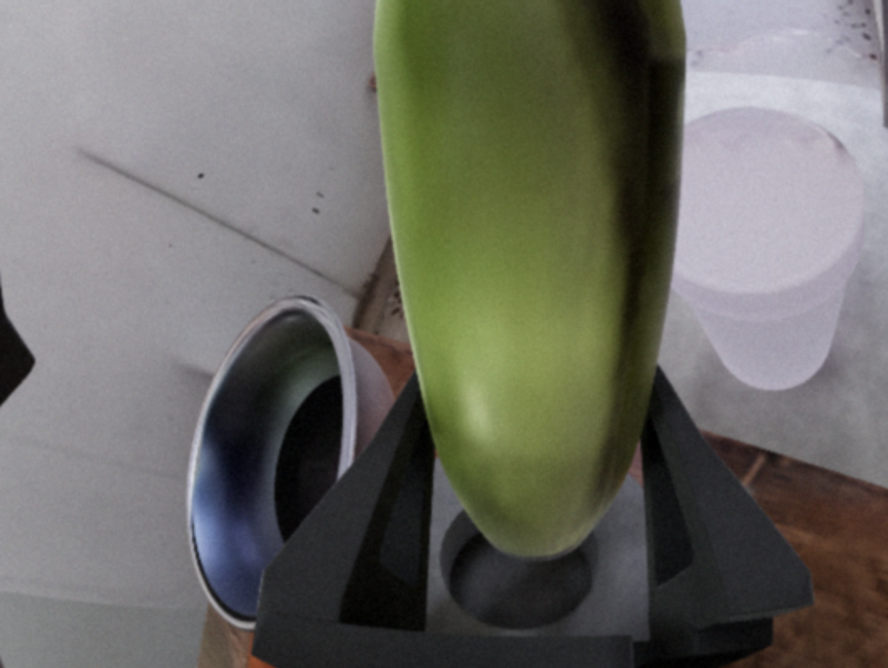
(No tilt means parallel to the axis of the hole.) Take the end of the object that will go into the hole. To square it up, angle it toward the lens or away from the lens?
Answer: Away from the lens
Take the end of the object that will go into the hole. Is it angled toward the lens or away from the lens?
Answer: Toward the lens
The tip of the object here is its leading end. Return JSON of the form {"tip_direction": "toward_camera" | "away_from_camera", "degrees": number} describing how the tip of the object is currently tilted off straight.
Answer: {"tip_direction": "toward_camera", "degrees": 3.5}
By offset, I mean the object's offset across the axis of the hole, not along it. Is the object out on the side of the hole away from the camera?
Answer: Yes
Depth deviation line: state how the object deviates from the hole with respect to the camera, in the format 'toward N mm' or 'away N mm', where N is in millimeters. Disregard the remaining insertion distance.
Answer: away 17 mm
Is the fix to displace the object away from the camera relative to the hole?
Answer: No
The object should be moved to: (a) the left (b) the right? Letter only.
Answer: a
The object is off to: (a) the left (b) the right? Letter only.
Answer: b
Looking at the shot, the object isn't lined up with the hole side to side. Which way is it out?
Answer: Right
